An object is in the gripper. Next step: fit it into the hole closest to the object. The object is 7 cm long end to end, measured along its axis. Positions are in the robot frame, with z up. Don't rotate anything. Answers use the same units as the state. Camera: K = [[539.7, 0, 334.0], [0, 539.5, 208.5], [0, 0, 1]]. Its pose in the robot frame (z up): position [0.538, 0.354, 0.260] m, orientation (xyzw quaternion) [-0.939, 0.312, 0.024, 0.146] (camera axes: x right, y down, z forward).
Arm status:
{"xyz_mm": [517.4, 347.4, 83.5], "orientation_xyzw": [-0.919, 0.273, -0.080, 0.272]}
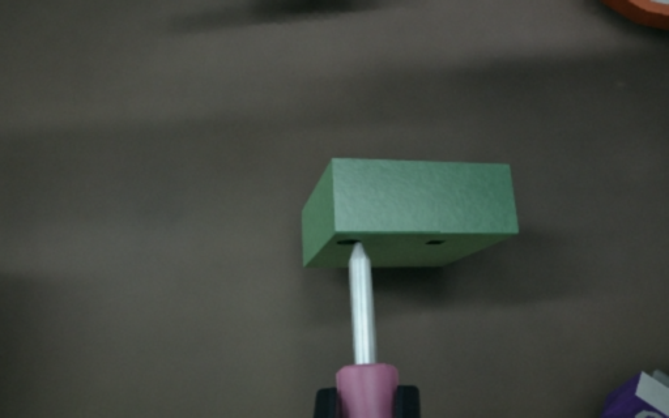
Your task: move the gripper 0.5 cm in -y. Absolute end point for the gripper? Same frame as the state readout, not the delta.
[517.4, 342.4, 83.5]

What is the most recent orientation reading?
[-0.919, 0.273, -0.080, 0.272]
